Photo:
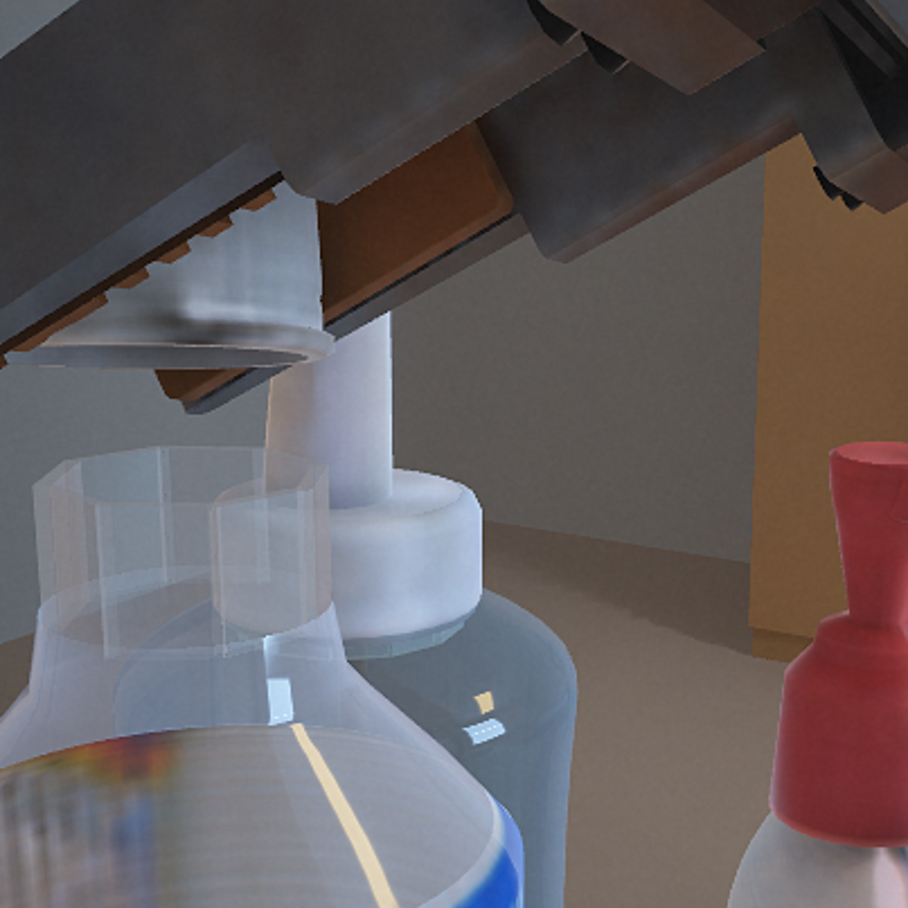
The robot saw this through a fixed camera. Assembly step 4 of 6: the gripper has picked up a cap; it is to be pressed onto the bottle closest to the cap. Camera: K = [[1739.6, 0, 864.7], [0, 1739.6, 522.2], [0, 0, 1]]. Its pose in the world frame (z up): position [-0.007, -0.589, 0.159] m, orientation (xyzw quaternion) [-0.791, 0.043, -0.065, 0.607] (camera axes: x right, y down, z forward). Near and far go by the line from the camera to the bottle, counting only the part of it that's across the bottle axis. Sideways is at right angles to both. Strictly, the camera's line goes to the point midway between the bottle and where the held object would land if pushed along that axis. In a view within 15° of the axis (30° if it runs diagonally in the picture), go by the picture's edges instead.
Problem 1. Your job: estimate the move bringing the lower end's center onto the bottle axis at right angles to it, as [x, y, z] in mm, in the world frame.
[1.8, 3.8, 0.0]
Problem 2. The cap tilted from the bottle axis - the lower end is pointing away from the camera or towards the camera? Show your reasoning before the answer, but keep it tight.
If it were straight, the cap would be seen about 80° from end-on
It's seen about 94° from end-on
Its top leans 94 - 80 = 14° away from the camera, so its lower end points towards the camera
Answer: towards
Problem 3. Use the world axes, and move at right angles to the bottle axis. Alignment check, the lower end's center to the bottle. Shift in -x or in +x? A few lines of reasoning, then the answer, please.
Move right ≈ 2.6 mm, along [0.97, 0.23, 0.00]
Move away from the camera ≈ 3.3 mm, along [-0.23, 0.97, 0.00]
x: 2.6 × 0.97 + 3.3 × -0.23 = 1.8 mm
Answer: +x
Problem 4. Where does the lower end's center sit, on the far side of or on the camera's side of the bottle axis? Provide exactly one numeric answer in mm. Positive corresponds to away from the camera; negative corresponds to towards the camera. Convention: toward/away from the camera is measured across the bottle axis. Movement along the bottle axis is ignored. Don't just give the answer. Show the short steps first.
Lower end at [147, 357], bottle at [186, 474]
Gap along the axis ≈ 11.1 mm
Pushed straight on, it lands at [154, 484]
Its miss has a component of 8.8 px towards the camera
Scale that way ≈ 2.66 px/mm
Offset = 8.8 / 2.66 = 3.3 mm
Answer: -3.3
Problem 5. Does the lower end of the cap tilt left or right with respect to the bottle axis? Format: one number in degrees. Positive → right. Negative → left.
-1
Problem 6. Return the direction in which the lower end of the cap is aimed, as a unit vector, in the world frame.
[0.04, -0.24, -0.97]
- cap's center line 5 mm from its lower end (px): [145, 298]
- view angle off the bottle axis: 77°
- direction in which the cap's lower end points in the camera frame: [0.02, 1.00, 0.02]
